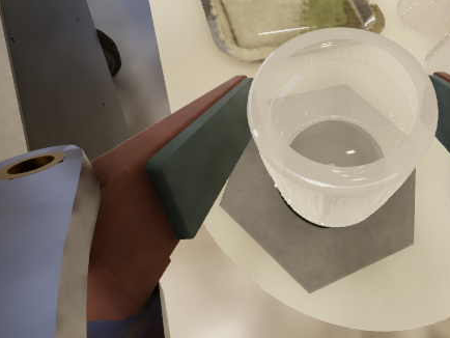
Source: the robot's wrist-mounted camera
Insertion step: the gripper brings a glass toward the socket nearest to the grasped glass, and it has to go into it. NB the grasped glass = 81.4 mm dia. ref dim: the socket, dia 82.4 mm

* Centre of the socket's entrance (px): (331, 169)
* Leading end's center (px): (334, 166)
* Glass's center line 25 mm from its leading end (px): (335, 155)
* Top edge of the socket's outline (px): (331, 119)
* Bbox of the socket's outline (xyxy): [275, 120, 382, 228]
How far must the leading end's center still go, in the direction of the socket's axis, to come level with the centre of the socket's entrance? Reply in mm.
Hard to tell from this far: roughly 1 to 20 mm. A closer look would help.
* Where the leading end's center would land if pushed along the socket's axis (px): (331, 169)
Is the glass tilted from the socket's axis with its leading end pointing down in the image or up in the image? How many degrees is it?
2° down
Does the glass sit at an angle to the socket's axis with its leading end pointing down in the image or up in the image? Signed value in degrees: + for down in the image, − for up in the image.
+2
